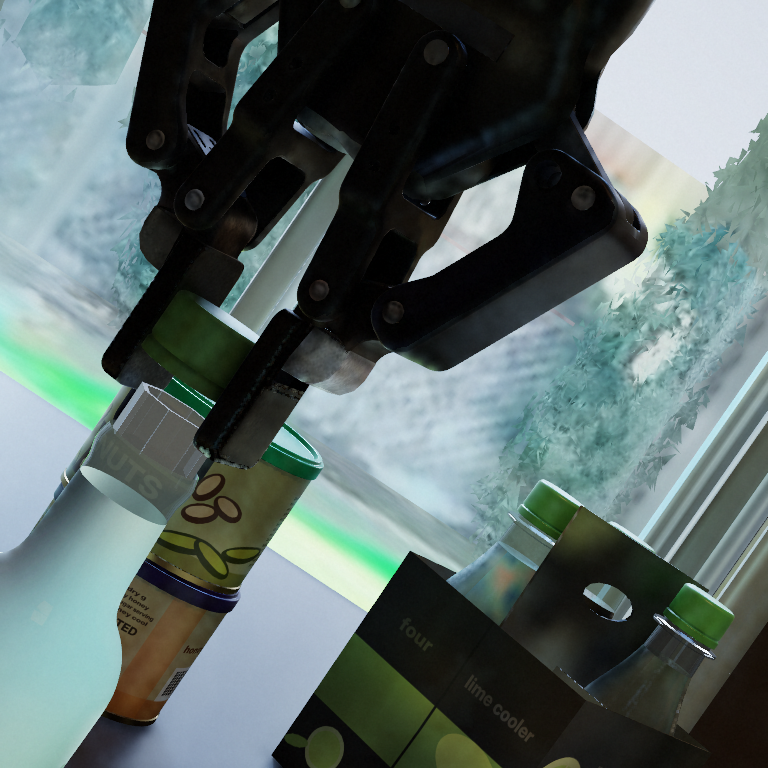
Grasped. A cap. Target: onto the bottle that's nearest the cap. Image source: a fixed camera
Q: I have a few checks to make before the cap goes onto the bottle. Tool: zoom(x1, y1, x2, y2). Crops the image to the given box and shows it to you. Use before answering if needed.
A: zoom(60, 260, 250, 450)
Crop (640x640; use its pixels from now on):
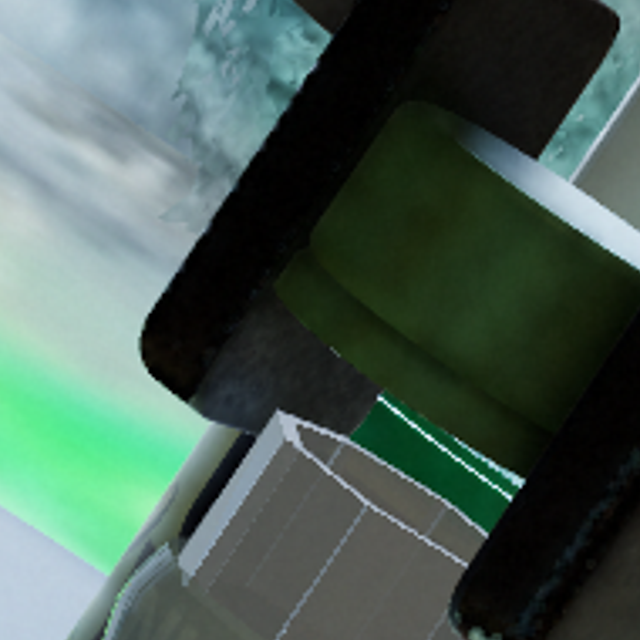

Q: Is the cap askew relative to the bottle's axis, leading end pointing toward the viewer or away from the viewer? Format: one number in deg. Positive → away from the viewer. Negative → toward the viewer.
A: -1

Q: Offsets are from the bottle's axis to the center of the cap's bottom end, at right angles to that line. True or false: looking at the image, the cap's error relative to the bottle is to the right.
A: False

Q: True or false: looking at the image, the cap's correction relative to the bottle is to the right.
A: True

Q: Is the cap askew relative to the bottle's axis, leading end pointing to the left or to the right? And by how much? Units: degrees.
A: left, 1°
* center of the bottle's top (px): [409, 503]
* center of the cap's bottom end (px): [441, 399]
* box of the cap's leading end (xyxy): [273, 283, 608, 515]
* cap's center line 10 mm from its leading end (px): [524, 279]
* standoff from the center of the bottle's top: 7.3 mm
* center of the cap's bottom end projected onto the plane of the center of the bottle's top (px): [382, 488]
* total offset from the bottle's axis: 2.3 mm
